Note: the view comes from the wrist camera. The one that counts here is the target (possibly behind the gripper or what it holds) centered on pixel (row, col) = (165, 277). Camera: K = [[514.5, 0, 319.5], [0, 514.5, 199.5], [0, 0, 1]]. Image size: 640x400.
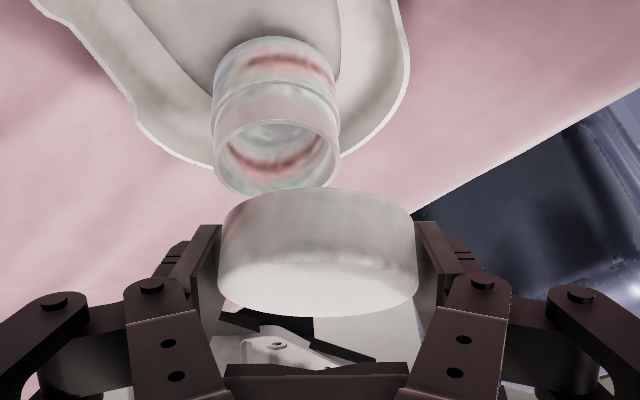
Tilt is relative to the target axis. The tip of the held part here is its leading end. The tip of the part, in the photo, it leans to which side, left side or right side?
right
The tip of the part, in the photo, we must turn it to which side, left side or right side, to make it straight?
left
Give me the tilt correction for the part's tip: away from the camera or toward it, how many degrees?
Away from the camera, 10°
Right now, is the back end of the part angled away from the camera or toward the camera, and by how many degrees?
Away from the camera, 10 degrees
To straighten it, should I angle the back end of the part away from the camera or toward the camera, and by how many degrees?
Toward the camera, 10 degrees
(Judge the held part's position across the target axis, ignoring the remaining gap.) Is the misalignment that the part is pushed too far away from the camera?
No
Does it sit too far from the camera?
No.
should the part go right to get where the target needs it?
no
